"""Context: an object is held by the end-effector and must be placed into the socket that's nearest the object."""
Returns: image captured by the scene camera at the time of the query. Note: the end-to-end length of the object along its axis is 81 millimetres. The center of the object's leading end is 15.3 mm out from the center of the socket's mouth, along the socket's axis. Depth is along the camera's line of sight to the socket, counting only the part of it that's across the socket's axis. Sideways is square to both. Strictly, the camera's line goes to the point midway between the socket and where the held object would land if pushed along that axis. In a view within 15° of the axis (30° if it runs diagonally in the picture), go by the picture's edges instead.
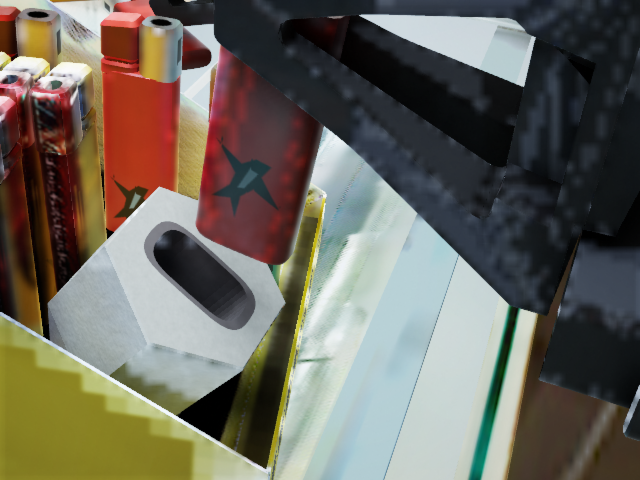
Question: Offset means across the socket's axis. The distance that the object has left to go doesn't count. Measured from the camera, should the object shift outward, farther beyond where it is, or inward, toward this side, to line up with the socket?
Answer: Inward
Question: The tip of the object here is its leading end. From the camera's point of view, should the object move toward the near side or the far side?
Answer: Toward the near side.
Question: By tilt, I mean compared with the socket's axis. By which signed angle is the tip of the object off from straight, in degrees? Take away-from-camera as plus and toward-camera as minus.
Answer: +5°
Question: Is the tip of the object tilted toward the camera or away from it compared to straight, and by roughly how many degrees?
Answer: Away from the camera, 5°
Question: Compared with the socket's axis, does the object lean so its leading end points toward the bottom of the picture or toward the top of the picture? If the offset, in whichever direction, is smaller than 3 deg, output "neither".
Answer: down
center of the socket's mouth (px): (201, 275)
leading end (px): (243, 241)
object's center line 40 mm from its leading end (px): (271, 97)
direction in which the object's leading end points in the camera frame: [-0.19, 0.72, 0.67]
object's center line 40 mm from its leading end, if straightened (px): (350, 151)
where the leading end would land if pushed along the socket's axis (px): (209, 270)
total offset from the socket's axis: 3 mm
